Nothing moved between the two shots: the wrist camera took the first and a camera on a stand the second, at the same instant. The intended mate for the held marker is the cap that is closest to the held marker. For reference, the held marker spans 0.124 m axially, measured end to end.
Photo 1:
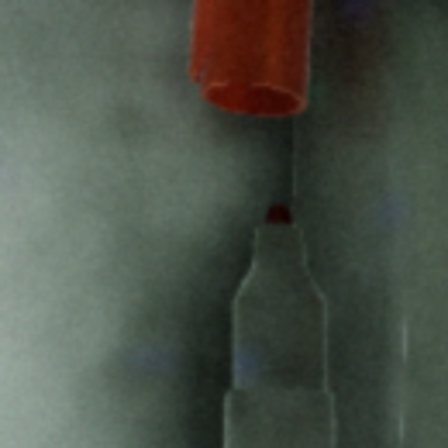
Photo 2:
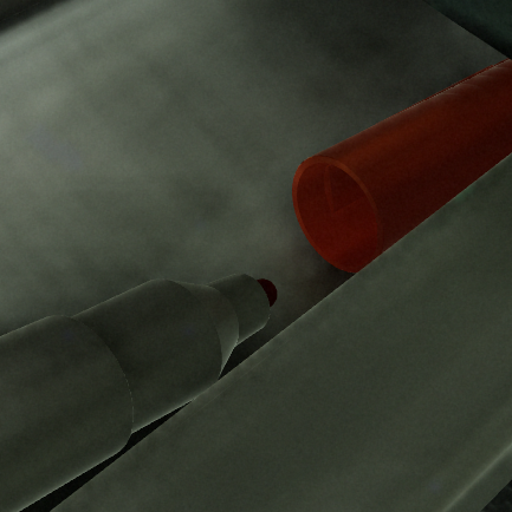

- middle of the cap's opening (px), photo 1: (253, 99)
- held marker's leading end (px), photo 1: (278, 205)
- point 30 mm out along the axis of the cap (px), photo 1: (237, 283)
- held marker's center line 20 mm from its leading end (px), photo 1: (280, 330)
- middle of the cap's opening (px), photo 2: (336, 215)
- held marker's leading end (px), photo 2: (271, 289)
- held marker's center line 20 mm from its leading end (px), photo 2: (149, 350)
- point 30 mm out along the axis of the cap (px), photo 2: (154, 315)
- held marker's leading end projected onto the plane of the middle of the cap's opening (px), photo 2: (367, 234)
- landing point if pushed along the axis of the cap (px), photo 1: (286, 106)
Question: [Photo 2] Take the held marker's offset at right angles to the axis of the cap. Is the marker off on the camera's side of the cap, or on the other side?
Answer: the camera's side
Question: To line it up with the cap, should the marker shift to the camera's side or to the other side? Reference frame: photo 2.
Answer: the other side
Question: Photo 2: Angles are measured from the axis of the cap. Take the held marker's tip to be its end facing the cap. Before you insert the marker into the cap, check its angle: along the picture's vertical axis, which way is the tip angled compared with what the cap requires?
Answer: Down
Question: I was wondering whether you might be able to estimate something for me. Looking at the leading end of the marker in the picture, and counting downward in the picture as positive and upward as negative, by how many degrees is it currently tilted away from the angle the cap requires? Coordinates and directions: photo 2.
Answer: +2°
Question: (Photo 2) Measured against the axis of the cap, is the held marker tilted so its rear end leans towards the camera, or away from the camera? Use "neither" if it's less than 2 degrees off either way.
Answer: towards
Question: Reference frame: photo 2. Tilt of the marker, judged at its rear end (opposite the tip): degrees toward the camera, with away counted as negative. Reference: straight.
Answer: 8°
